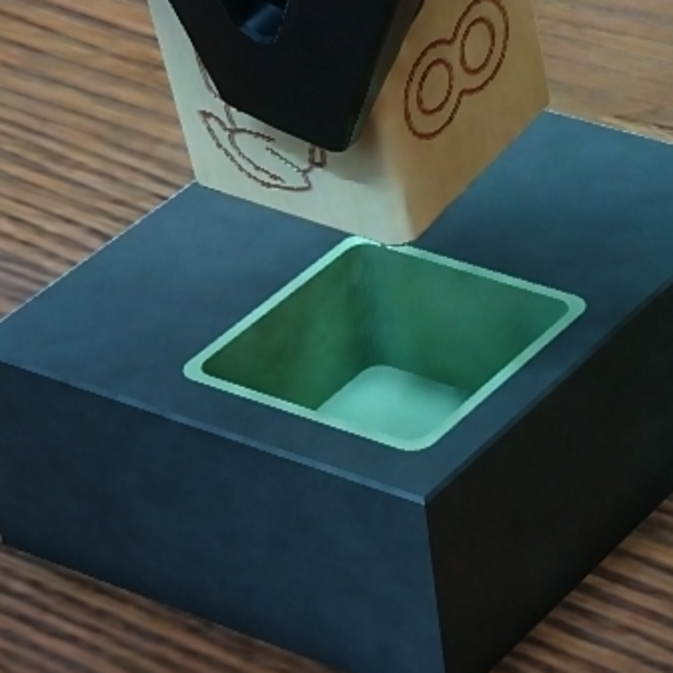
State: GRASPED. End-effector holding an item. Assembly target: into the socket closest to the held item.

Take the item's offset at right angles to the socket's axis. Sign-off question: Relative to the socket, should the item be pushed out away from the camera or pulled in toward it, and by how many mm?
Out away from the camera, 2 mm

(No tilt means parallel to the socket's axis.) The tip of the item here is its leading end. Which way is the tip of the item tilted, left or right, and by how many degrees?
Right, 5 degrees

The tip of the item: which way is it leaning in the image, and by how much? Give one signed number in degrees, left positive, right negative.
-5°

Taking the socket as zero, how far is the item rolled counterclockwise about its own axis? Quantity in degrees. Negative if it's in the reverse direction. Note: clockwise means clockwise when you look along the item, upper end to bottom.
-1

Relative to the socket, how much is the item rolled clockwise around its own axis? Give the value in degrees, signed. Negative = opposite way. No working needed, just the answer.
1

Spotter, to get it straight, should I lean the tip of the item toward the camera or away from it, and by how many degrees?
Toward the camera, 7°

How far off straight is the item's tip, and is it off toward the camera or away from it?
7°, away from the camera

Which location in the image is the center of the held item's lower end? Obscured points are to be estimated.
[375, 141]

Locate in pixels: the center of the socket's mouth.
[386, 337]

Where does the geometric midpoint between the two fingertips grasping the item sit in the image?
[389, 30]

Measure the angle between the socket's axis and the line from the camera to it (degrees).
57°

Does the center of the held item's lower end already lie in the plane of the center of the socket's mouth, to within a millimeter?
no

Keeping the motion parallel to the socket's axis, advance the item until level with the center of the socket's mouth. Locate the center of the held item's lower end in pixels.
[400, 346]

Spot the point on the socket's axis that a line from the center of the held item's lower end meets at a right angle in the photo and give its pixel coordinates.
[361, 133]
